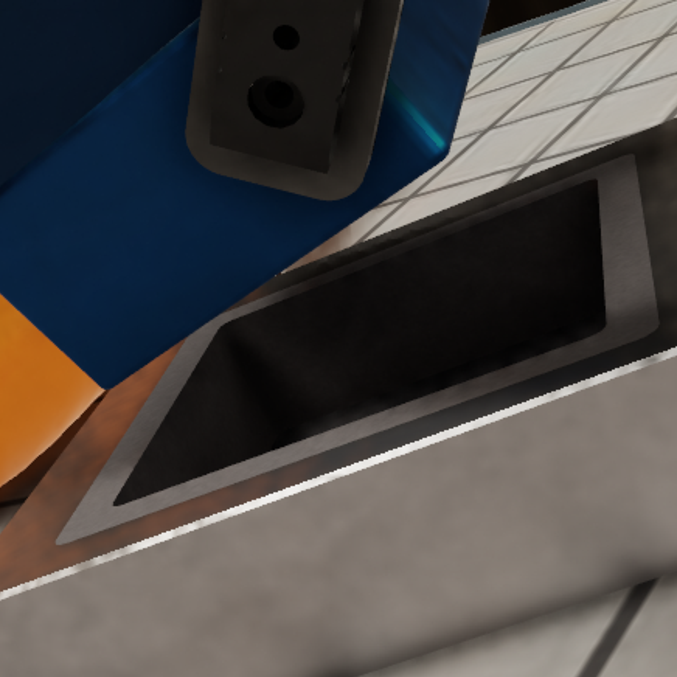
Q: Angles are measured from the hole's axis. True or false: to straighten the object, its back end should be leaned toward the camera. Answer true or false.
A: false
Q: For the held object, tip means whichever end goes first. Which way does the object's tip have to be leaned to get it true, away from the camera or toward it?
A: Toward
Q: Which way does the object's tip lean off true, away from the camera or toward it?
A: Away
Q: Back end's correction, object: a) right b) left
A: a
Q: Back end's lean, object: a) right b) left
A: b
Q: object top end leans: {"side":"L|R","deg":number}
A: {"side":"L","deg":16.8}
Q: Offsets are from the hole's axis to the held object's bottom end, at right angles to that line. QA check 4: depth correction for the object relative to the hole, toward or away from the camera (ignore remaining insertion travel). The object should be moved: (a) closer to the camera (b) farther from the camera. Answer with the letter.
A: a
